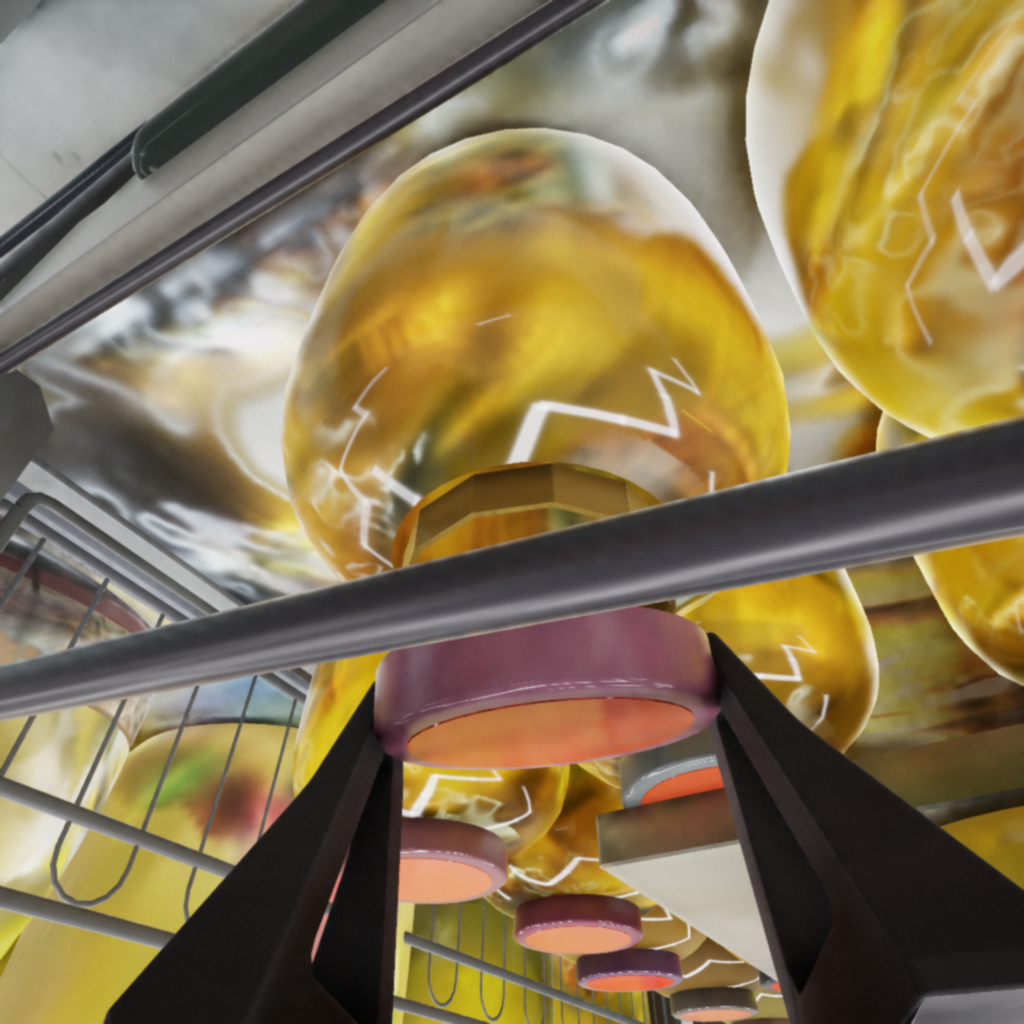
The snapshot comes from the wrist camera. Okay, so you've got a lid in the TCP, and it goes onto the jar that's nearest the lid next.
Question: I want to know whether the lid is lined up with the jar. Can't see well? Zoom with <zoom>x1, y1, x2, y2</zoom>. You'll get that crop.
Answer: <zoom>260, 310, 790, 840</zoom>
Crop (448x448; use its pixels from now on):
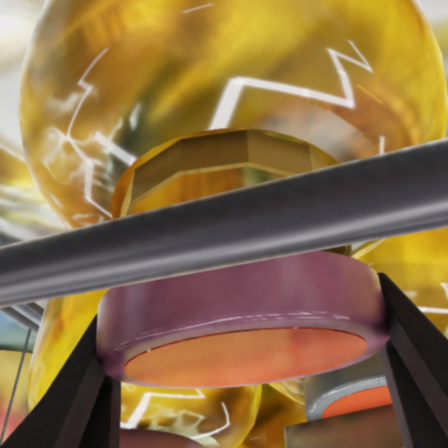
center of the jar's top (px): [236, 245]
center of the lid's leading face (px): [239, 303]
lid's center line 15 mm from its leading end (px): [245, 362]
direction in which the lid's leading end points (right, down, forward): [-0.09, -0.86, 0.51]
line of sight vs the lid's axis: 73°
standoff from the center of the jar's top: 12 mm
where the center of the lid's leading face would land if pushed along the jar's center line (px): [237, 264]

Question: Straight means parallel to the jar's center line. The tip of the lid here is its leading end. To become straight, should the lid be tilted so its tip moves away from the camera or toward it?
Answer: It should be tilted so its tip moves away from the camera.

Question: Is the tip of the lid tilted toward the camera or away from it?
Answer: toward

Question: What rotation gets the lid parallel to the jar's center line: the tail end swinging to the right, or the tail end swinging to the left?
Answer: left

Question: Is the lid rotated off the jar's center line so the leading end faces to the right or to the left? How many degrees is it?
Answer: left, 4°

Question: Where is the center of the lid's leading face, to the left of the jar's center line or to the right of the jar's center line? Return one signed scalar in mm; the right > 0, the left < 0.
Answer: 0

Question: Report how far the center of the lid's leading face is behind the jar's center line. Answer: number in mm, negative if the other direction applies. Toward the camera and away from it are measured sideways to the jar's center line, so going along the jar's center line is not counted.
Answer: +9
